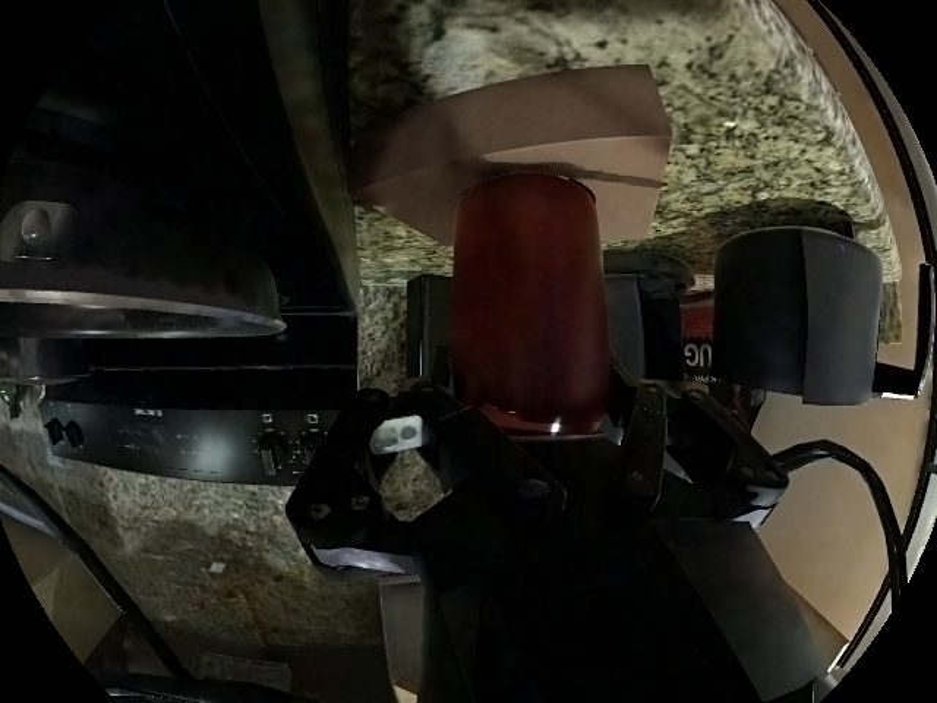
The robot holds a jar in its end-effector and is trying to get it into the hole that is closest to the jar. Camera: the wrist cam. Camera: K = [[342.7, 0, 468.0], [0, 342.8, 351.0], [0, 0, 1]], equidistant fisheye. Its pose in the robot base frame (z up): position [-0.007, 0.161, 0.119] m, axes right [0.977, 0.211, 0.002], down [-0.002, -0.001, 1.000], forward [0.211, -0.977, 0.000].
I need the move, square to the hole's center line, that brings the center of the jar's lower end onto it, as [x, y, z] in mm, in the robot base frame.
[4.1, -7.6, 0.0]
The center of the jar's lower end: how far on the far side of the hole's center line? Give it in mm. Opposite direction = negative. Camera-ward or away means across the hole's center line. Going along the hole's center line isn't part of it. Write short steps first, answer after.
Leading end at (525, 210), hole at (527, 206)
Gap along the axis ≈ 6.1 mm
Pushed straight in, it lands at (525, 199)
Its miss has a component of 6.6 px toward the camera
Scale that way ≈ 0.77 px/mm
Offset = 6.6 / 0.77 = 8.6 mm
Answer: -8.6
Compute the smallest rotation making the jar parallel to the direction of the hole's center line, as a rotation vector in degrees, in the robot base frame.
[7, 3, 0]
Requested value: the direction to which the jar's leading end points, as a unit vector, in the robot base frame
[0.05, -0.13, -0.99]
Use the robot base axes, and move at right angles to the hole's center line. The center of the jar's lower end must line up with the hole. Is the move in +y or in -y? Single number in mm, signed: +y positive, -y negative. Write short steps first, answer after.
Move right ≈ 0.9 mm, along [0.92, 0.38, 0.00]
Move away from the camera ≈ 8.6 mm, along [0.38, -0.92, 0.00]
y: 0.9 × 0.38 + 8.6 × -0.92 = -7.6 mm
Answer: -7.6
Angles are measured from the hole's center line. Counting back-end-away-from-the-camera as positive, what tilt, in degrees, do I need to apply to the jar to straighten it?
8 degrees
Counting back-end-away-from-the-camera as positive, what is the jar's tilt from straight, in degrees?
-8 degrees
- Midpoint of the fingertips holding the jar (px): (523, 358)
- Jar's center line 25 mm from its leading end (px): (527, 253)
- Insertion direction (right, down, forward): [0.00, -1.00, 0.00]
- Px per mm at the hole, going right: 1.8
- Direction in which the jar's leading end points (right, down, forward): [0.02, -0.99, 0.14]
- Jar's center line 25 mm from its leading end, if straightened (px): (527, 255)
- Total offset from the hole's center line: 8.6 mm
